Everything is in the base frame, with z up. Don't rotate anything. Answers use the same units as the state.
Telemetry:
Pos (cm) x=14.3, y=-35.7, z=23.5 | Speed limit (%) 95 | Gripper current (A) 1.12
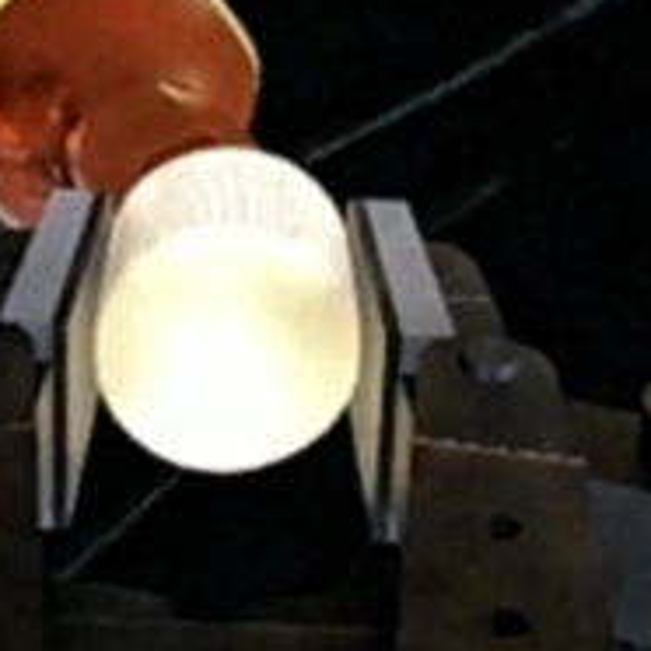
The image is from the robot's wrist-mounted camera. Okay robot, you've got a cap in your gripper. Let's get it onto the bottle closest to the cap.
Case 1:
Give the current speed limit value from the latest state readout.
95%
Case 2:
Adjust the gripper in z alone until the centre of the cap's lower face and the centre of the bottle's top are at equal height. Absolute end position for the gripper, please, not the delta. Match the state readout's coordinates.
x=14.3, y=-35.7, z=21.6
